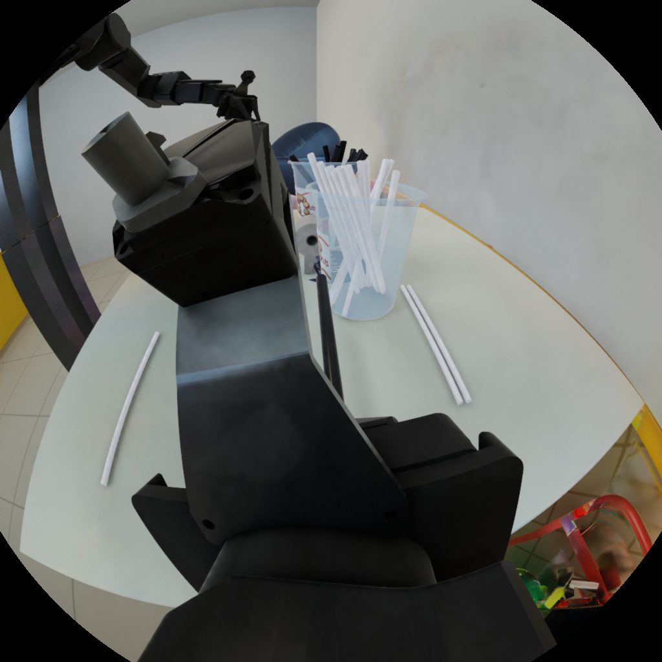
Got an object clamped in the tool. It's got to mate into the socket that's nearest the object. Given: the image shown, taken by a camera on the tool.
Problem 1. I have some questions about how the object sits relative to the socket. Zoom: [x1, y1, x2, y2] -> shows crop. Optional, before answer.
[270, 230, 370, 330]
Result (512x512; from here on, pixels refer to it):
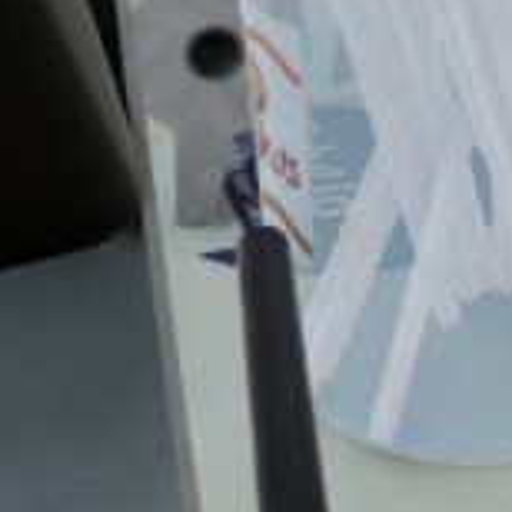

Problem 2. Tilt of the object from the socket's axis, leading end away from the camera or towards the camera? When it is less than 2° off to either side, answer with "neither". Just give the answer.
neither

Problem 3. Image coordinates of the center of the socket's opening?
[214, 54]

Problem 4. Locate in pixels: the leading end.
[263, 249]

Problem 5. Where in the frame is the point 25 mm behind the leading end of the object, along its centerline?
[270, 312]

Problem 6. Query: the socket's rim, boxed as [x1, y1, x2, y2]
[189, 30, 239, 76]

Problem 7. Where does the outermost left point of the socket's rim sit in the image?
[189, 57]

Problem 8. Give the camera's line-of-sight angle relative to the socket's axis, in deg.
22

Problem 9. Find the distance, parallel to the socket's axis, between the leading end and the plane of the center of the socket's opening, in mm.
Can't tell exactly at this size: probably 90 to 130 mm. A closer look would help.

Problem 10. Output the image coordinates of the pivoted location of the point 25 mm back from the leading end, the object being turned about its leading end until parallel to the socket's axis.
[272, 312]

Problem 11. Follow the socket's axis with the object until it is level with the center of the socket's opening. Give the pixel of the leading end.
[235, 52]
